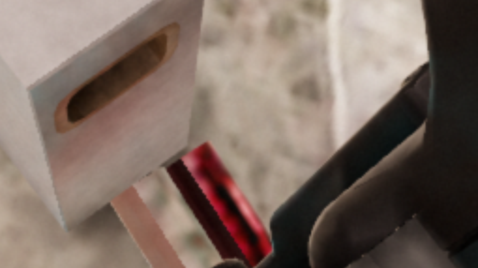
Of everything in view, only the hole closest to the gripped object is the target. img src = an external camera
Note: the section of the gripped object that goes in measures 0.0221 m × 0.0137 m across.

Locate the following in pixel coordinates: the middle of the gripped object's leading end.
(159, 170)

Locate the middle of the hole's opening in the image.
(117, 79)

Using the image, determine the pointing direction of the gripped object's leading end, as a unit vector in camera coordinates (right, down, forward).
[-0.54, -0.84, 0.03]

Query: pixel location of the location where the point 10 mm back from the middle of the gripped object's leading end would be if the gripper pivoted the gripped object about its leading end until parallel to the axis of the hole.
(190, 209)

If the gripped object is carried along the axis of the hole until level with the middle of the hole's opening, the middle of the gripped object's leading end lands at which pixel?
(111, 110)

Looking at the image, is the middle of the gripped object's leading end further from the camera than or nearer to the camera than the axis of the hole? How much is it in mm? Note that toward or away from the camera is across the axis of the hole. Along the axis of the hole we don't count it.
13.5 mm further

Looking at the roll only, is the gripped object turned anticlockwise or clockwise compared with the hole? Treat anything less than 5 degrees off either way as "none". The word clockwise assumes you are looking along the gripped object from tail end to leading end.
clockwise

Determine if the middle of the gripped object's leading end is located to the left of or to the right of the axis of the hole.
left

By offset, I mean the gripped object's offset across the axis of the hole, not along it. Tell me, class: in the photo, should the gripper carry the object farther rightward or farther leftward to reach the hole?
It should carry it farther rightward.

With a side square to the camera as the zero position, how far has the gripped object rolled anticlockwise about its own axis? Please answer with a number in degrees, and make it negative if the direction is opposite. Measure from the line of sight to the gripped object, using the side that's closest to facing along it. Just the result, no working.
-29

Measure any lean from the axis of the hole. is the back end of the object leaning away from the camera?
yes

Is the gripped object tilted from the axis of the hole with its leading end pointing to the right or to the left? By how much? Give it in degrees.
6 degrees right

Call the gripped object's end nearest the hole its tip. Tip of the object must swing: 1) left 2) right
1

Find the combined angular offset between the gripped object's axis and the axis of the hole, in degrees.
12
